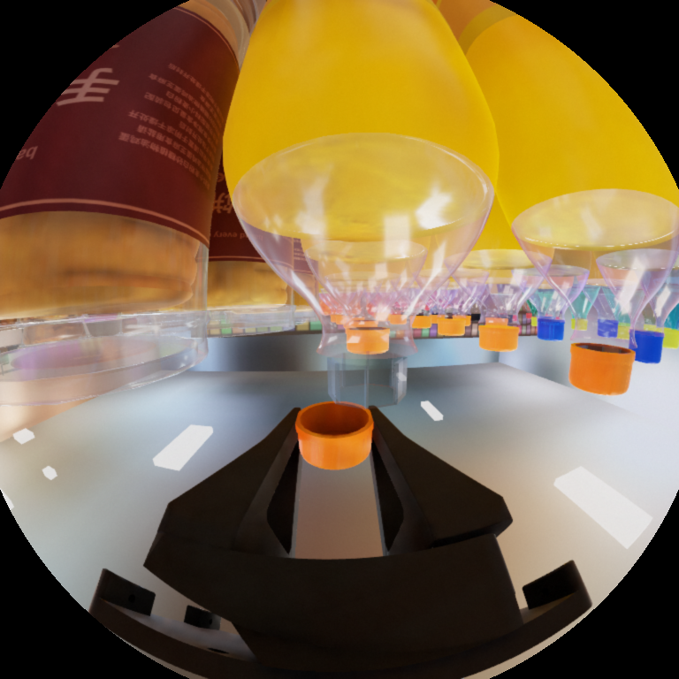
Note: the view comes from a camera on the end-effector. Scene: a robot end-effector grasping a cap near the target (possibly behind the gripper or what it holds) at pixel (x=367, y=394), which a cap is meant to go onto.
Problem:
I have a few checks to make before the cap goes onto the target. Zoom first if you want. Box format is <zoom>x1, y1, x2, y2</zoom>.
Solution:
<zoom>270, 340, 470, 540</zoom>
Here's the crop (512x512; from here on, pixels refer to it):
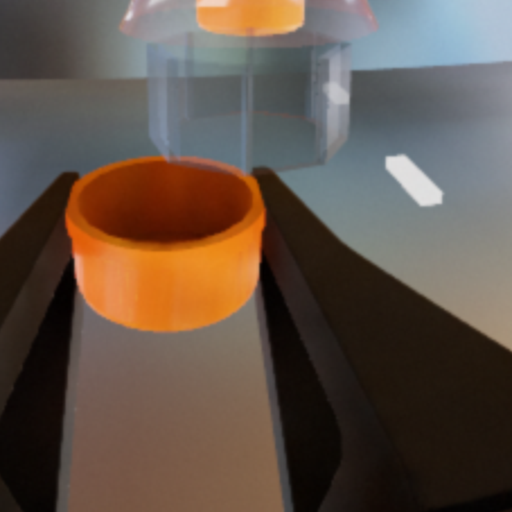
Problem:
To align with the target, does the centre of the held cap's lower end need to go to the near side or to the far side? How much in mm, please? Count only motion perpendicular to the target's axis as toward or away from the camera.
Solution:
near side, 12.9 mm
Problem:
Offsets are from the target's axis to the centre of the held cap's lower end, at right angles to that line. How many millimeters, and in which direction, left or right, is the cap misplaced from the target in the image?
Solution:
12.0 mm, left
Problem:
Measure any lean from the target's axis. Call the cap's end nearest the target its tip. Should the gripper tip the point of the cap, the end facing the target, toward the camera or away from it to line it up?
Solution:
Away from it
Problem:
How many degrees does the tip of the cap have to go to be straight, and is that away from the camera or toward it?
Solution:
3.9°, away from the camera
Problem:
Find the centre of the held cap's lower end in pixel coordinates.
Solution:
[165, 197]
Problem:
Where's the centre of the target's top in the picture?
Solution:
[248, 138]
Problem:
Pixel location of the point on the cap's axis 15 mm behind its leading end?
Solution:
[167, 274]
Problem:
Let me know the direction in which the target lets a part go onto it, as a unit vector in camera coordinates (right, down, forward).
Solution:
[-0.02, -0.99, -0.12]
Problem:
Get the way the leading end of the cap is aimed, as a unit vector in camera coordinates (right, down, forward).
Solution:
[-0.02, -0.98, -0.19]
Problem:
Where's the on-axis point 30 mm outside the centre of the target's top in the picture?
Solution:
[244, 325]
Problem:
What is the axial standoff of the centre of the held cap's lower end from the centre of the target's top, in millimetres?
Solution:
14.2 mm
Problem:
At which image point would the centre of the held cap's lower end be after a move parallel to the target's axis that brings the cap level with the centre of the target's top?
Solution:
[162, 111]
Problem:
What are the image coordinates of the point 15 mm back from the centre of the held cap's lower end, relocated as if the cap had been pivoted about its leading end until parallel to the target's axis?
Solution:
[167, 278]
